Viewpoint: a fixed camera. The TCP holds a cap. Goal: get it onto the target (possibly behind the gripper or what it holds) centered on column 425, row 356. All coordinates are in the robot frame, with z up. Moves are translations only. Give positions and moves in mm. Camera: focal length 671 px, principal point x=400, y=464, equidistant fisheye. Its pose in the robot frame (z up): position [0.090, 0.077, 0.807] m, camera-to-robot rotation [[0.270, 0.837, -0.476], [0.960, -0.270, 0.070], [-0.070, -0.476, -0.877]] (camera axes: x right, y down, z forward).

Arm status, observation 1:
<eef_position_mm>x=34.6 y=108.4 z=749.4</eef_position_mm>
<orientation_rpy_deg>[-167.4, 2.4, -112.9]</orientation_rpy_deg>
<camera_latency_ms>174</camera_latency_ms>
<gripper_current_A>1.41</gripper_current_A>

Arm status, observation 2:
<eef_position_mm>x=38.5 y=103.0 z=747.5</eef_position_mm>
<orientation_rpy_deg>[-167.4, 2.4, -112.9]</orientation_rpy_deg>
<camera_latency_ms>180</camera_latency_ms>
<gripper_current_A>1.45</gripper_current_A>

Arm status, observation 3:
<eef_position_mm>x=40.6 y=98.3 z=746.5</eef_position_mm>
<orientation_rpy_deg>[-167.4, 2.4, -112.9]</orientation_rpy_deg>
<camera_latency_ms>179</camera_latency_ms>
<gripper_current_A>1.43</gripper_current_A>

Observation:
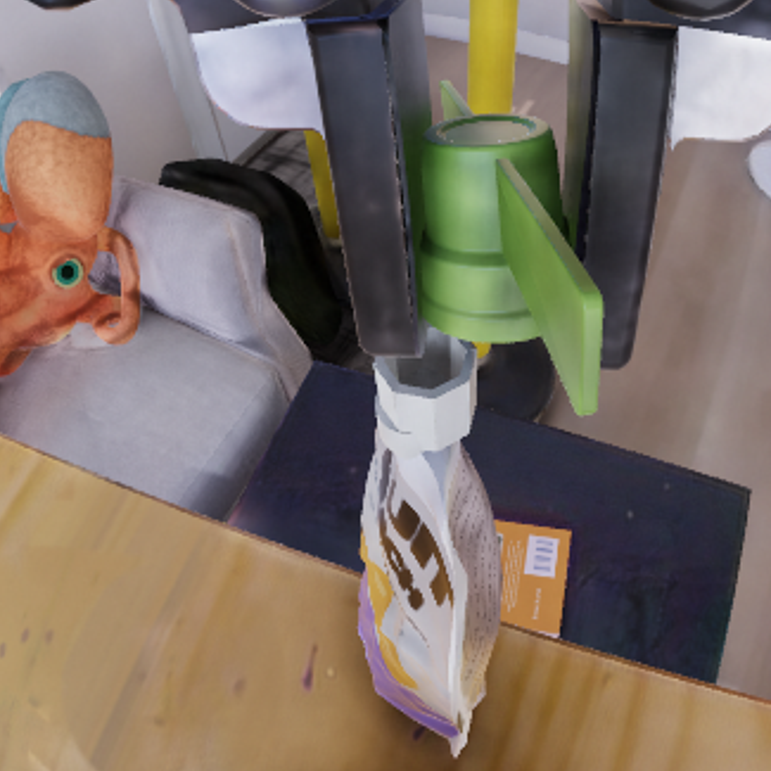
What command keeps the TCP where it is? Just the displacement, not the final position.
x=0.0 y=0.0 z=0.0
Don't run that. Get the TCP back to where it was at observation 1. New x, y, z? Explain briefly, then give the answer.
Now at x=40.6 y=98.3 z=746.5
Move by x=-6.0 y=10.1 z=2.9
x: 40.6 - 6.0 = 34.6
y: 98.3 + 10.1 = 108.4
z: 746.5 + 2.9 = 749.4
Final answer: x=34.6 y=108.4 z=749.4
